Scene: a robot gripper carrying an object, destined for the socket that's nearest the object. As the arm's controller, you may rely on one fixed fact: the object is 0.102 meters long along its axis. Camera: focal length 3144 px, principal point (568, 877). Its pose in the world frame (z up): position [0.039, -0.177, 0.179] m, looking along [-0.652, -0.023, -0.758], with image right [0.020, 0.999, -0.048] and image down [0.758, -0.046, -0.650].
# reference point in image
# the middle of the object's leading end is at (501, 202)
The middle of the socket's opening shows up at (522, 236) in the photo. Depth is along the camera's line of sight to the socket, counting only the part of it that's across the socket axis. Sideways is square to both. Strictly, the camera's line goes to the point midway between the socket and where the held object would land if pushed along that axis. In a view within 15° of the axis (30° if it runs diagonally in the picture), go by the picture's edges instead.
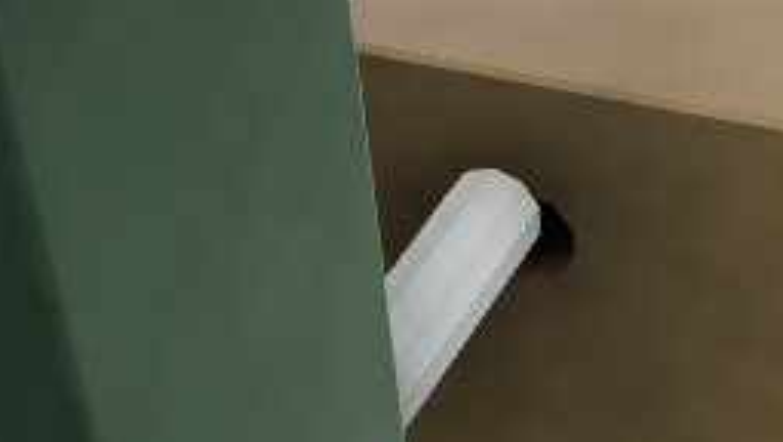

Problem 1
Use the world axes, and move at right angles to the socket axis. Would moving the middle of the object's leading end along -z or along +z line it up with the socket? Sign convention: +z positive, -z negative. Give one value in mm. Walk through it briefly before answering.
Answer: Move right ≈ 2.0 mm, along [0.33, 0.82, -0.47]
Move farther from the camera ≈ 3.7 mm, along [-0.17, -0.44, -0.88]
z: 2.0 × -0.47 + 3.7 × -0.88 = -4.2 mm
Final answer: -4.2
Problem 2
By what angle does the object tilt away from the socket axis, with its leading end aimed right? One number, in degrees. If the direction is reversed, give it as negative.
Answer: 2
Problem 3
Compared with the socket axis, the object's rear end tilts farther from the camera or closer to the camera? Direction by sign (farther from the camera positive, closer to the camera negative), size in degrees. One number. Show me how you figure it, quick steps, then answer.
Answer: Leading end at (501, 202)
10 mm back along its center line: (433, 298)
If it were straight, that would be at (433, 312)
The difference has a component of 11.2 px closer to the camera
At about 13.16 px/mm, that's 11.2 / 13.16 = 0.9 mm
Its rear end leans asin(0.9 / 10) = 5° that way, so its leading end points farther from the camera
Final answer: -5
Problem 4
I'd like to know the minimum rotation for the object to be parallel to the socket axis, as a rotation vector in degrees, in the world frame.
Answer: [2, 5, 0]
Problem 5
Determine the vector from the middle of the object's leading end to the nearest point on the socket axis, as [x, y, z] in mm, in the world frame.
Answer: [0.0, 0.0, -4.2]
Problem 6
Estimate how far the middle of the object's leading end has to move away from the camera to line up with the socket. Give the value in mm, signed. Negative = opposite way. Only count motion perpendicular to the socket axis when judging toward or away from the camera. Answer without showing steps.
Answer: 3.7
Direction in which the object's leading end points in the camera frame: [0.35, -0.66, 0.67]
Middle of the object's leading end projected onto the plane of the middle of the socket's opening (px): (518, 175)
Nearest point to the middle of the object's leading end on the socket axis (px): (506, 263)
